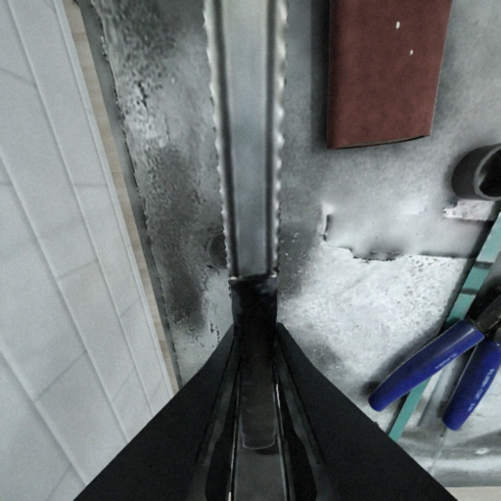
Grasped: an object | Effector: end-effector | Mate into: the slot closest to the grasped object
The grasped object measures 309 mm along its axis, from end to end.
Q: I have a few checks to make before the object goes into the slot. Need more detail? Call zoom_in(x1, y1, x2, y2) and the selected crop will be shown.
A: zoom_in(200, 311, 390, 501)
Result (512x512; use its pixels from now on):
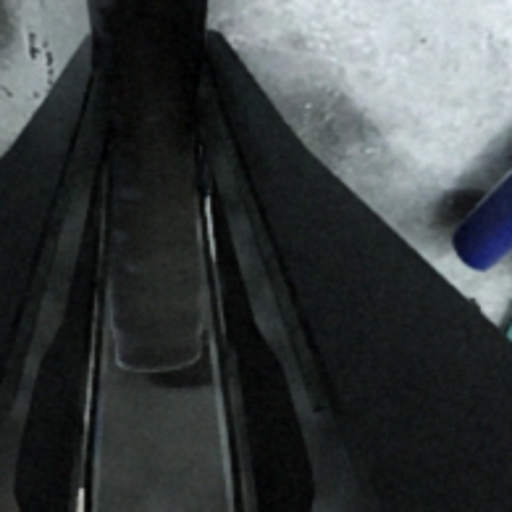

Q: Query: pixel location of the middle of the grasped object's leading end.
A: [158, 358]

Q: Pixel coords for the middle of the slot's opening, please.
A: [190, 357]

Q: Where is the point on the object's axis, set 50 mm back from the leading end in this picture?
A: [154, 238]

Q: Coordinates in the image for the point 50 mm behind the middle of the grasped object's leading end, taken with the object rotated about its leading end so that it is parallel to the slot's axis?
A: [158, 211]

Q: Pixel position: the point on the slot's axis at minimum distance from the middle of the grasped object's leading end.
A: [191, 321]

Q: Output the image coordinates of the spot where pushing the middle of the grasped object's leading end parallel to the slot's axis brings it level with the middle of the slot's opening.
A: [158, 394]

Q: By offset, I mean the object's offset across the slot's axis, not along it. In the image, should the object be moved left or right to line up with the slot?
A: Right

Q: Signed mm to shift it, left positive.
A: -8.0 mm

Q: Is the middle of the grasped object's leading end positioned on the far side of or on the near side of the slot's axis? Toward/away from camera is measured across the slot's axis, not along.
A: near side

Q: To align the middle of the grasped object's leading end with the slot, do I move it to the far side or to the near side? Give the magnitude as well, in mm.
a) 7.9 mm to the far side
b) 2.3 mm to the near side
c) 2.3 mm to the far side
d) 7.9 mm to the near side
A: a

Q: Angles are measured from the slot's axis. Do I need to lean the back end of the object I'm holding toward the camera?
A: No.

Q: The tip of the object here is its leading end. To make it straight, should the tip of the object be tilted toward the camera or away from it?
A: The tip should be tilted 6° toward the camera.

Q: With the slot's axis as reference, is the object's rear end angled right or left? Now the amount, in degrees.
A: 0°
